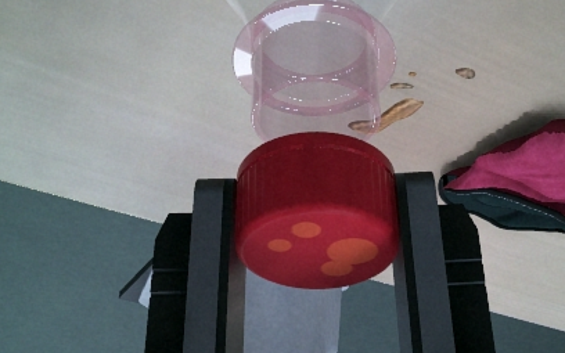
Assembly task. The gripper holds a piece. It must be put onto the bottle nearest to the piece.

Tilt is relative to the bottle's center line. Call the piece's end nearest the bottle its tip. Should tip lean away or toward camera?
toward
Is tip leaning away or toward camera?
away
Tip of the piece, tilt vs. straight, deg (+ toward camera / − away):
-2°
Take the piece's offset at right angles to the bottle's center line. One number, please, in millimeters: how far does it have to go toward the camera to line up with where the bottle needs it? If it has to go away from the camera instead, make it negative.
+3 mm
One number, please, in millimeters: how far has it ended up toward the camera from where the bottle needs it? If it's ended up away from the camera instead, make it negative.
-3 mm
